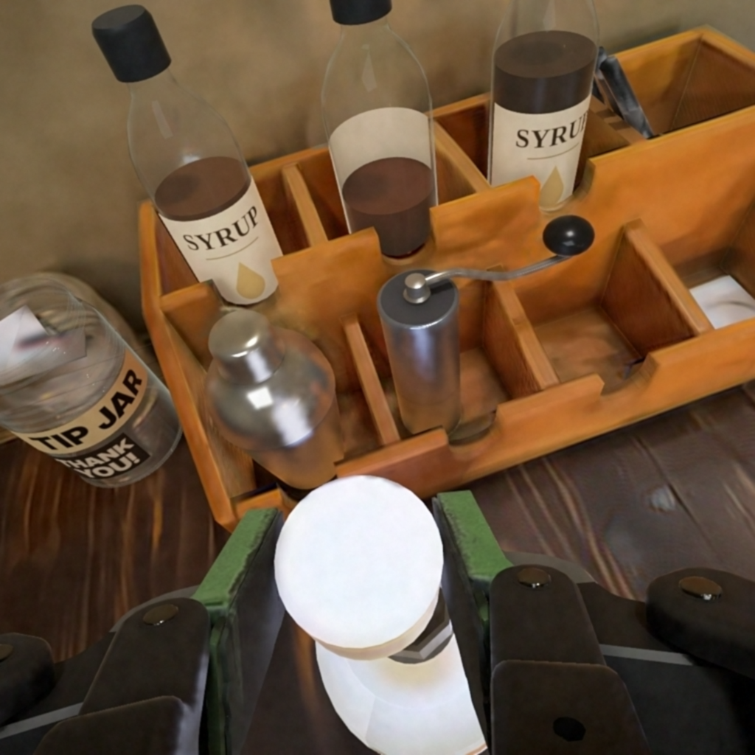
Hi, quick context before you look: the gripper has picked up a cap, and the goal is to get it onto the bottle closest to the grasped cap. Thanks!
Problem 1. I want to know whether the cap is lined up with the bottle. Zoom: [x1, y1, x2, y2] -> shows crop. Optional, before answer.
[260, 440, 510, 690]
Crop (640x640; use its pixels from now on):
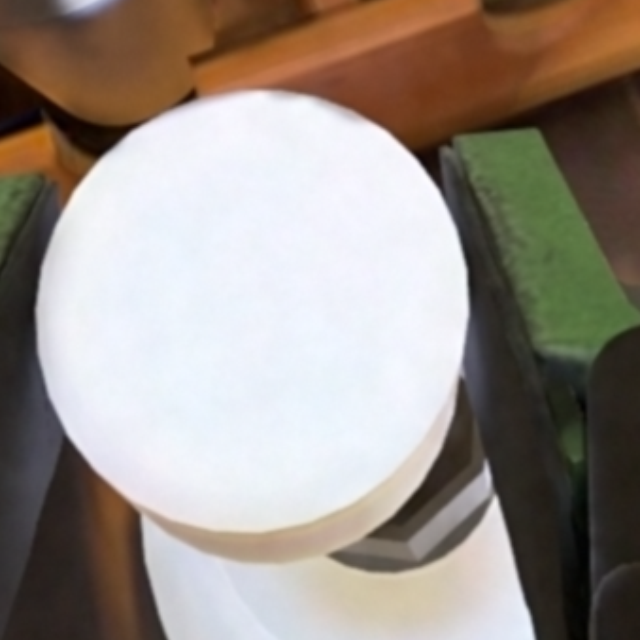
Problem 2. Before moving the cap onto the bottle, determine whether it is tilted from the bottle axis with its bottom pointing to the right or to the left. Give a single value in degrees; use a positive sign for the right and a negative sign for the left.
-5
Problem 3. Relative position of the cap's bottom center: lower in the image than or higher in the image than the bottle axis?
Lower
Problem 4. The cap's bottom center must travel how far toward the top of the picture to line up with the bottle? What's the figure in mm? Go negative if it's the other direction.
1.6
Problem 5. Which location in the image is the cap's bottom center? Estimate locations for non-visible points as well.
[270, 351]
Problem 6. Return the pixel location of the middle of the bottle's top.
[366, 403]
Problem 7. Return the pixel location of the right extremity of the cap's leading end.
[458, 348]
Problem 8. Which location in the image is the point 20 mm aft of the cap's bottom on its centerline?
[248, 283]
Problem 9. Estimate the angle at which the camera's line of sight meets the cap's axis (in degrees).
15°
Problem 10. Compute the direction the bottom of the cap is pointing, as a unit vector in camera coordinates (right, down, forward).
[0.06, 0.58, 0.81]
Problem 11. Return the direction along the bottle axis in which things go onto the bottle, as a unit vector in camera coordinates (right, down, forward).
[0.15, 0.56, 0.81]
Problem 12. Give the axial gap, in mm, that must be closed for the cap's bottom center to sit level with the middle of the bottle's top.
Unclear when looking along the axis: probably 18 to 34 mm. A side view would settle it.
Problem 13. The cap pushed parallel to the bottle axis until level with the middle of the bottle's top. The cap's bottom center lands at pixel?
[317, 421]
